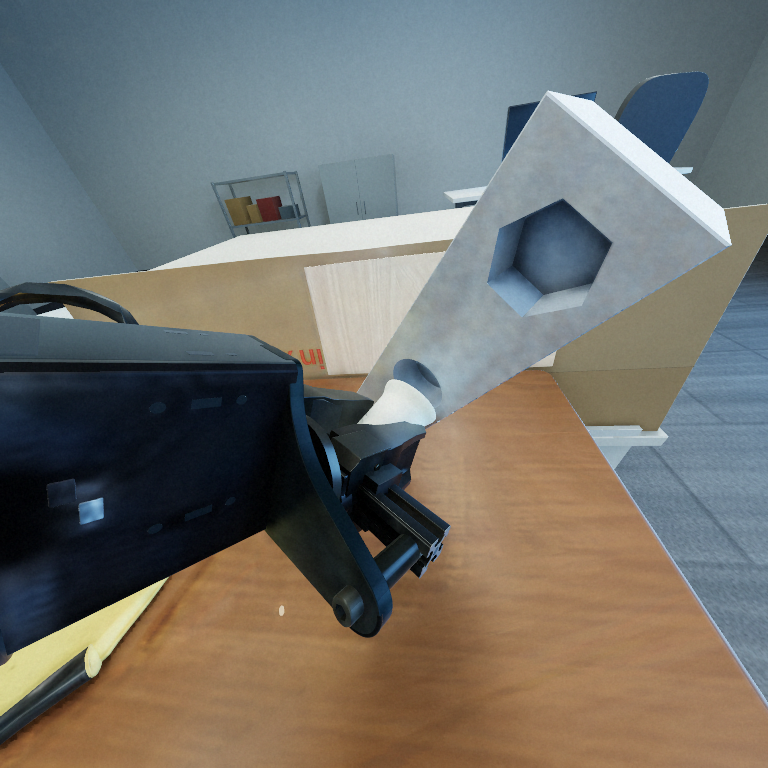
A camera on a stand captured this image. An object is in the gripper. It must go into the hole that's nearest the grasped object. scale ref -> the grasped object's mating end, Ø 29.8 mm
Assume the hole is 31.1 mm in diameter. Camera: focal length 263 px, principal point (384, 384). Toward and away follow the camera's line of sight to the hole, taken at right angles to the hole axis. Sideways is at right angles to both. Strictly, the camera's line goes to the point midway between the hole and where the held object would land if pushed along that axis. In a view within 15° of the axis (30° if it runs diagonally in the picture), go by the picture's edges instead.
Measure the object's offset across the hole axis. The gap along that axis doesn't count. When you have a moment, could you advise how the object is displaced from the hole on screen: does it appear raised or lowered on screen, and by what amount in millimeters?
Lowered, 4.1 mm
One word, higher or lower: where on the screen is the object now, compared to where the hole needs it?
lower
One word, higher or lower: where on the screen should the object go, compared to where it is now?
higher
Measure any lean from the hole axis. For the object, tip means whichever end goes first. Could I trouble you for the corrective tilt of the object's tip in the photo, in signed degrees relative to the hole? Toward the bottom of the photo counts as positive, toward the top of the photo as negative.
+7°
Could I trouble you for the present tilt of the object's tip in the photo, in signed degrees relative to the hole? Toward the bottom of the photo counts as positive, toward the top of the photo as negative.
-7°
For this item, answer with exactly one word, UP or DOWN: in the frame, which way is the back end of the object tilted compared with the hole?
DOWN
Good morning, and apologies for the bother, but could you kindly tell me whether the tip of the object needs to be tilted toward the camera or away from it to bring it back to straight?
Away
